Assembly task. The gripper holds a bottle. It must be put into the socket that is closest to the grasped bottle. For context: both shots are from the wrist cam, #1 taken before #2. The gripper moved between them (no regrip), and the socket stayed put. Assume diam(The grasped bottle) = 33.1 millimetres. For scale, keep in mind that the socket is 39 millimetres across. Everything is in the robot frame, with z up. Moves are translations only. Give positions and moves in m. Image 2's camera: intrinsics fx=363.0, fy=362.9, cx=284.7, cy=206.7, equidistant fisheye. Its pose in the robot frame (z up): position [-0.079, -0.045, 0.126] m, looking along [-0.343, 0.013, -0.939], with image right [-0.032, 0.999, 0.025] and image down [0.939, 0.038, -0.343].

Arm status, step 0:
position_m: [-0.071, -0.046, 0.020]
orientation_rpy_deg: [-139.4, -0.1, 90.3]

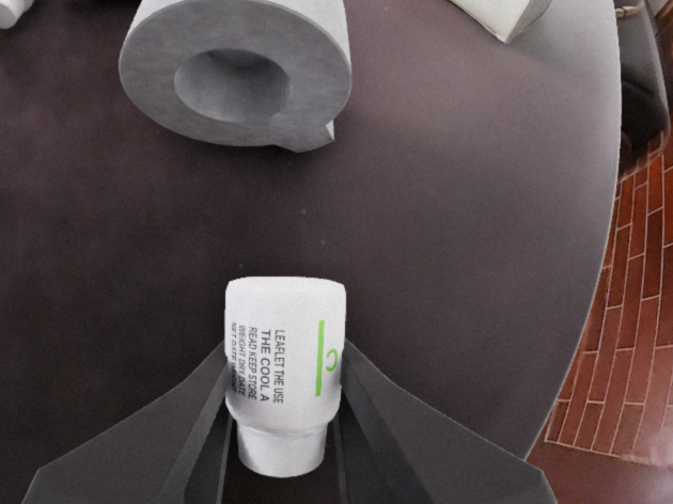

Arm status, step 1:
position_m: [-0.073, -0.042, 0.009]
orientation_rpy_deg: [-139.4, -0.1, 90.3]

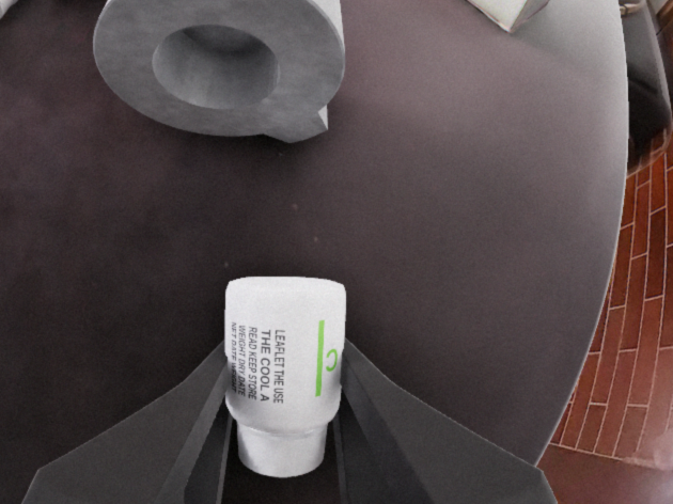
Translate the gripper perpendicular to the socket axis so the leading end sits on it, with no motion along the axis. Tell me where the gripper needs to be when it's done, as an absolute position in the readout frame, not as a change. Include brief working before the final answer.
Now at [-0.073, -0.042, 0.009]
Move by [0.000, -0.024, 0.017]
x: -0.073 + 0.000 = -0.073
y: -0.042 - 0.024 = -0.066
z: 0.009 + 0.017 = 0.026
Final answer: [-0.073, -0.066, 0.026]
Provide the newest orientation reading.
[-139.4, -0.1, 90.3]
